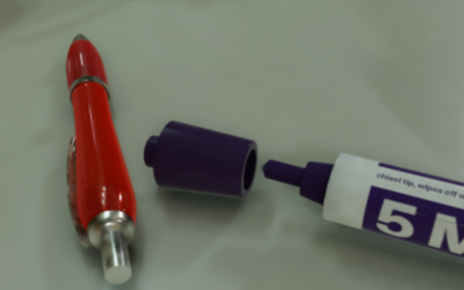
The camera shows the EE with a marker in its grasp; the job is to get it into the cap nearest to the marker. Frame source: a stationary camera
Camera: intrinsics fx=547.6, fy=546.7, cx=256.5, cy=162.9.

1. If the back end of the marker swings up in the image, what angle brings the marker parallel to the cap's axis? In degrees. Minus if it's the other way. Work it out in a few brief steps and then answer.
Leading end at [261, 166]
30 mm back along its center line: [376, 197]
If it were straight, that would be at [378, 188]
The difference has a component of 8.9 px down in the image
At about 4.11 px/mm, that's 8.9 / 4.11 = 2.2 mm
Its back end leans asin(2.2 / 30) = 4° that way, so its leading end points up in the image
Answer: +4

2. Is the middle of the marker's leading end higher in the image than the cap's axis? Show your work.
Leading end at [261, 166], cap at [249, 169]
Gap along the axis ≈ 3.6 mm
Pushed straight in, it lands at [247, 164]
Its miss has a component of 5.1 px up in the image
Scale that way ≈ 3.81 px/mm
Offset = 5.1 / 3.81 = 1.3 mm
Answer: Yes

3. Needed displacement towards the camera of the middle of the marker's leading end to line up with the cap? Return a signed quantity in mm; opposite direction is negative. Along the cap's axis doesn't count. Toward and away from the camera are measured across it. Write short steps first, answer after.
Leading end at [261, 166], cap at [249, 169]
Gap along the axis ≈ 3.6 mm
Pushed straight in, it lands at [247, 164]
Its miss has a component of 3.3 px closer to the camera
Scale that way ≈ 0.92 px/mm
Offset = 3.3 / 0.92 = 3.6 mm
Answer: -3.6

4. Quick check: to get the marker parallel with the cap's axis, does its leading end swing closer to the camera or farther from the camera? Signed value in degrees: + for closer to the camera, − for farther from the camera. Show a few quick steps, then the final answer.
If it were straight, the marker would be seen about 77° from end-on
It's seen about 74° from end-on
Its back end leans 77 - 74 = 3° closer to the camera, so its leading end points farther from the camera
Answer: +3

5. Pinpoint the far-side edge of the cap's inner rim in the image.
[254, 170]

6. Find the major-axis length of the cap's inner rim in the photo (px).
42 px

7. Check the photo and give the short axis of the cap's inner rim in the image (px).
10 px

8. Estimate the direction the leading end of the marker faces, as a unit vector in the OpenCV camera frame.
[-0.93, -0.25, 0.29]

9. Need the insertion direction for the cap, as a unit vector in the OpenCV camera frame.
[-0.96, -0.18, 0.23]

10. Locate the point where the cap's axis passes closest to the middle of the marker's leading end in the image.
[262, 172]

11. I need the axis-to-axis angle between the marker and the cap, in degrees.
5 degrees
